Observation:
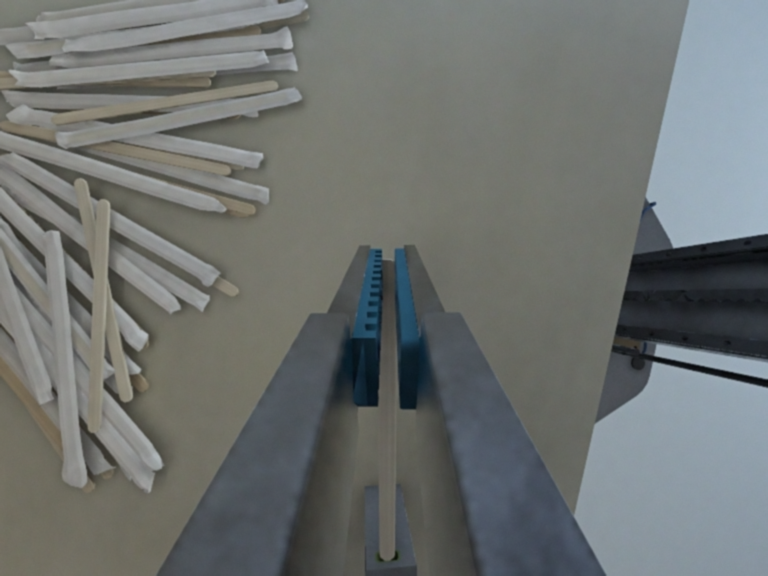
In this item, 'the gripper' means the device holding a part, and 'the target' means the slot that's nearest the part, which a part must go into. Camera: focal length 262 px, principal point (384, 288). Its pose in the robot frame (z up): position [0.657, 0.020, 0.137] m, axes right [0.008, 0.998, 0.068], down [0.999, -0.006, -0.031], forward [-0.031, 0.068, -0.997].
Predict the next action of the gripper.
Tilt the part's back end 17° farther from the camera, pivoting on its leading end. Twist it 5° counterclockwise, as seen from its back end. Move the part 5.8 mm farther from the camera. Then slide it straight in.
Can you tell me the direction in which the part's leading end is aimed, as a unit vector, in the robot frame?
[0.96, 0.01, -0.29]
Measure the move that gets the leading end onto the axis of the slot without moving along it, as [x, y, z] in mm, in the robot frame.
[0.0, 0.7, -5.7]
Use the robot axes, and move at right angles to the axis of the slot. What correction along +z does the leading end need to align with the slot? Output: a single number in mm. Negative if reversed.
-5.7
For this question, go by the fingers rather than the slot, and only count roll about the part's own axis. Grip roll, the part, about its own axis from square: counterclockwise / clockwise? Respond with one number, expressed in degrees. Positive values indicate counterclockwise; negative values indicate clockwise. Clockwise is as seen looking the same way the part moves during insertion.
+1
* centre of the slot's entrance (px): (387, 556)
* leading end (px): (387, 558)
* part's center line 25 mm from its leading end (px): (387, 519)
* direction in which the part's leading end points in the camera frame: [0.00, 0.97, 0.26]
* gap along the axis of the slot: 4.3 mm
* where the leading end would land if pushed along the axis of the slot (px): (387, 568)
